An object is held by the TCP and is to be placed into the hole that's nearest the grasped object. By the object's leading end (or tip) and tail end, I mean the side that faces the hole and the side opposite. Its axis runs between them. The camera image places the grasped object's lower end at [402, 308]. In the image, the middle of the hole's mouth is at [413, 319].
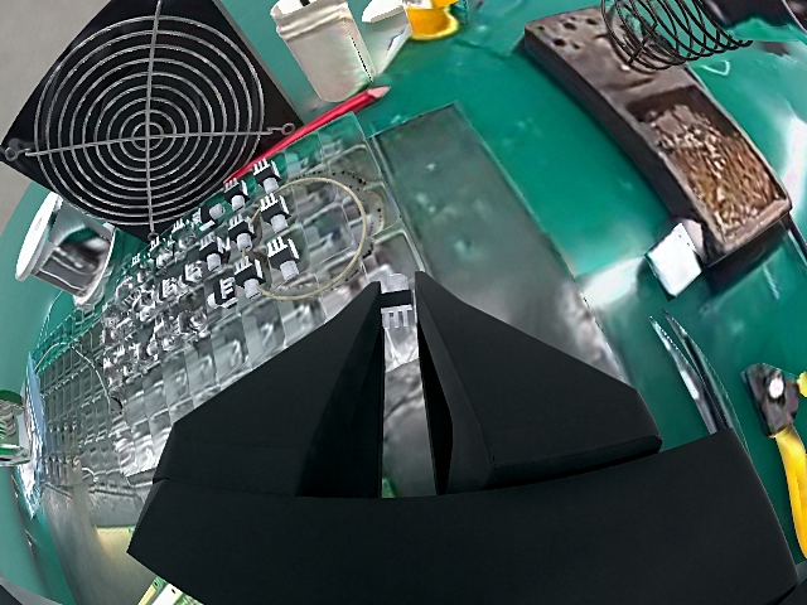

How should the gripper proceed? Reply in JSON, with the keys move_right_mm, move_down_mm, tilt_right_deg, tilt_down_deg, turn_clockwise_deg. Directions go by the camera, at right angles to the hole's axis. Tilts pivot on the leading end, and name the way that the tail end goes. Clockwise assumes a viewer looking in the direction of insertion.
{"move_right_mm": 1.1, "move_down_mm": 1.1, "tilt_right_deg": -1, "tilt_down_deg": 1, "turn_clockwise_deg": 0}
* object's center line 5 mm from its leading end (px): [398, 303]
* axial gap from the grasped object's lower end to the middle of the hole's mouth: 10.5 mm
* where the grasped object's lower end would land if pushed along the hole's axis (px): [410, 315]
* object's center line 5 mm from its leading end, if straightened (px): [398, 303]
